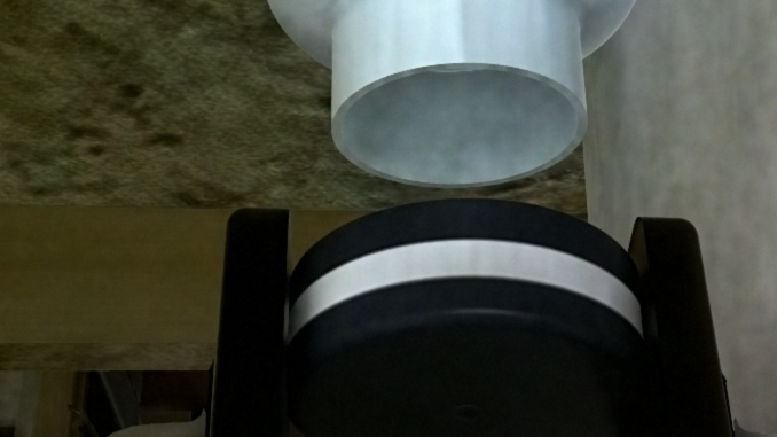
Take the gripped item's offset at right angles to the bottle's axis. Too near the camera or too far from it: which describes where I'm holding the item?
Too near the camera.

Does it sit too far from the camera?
No.

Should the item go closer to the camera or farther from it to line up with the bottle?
Farther

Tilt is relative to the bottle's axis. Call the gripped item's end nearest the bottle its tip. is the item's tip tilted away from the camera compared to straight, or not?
yes

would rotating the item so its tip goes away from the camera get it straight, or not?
no

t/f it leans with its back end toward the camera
true
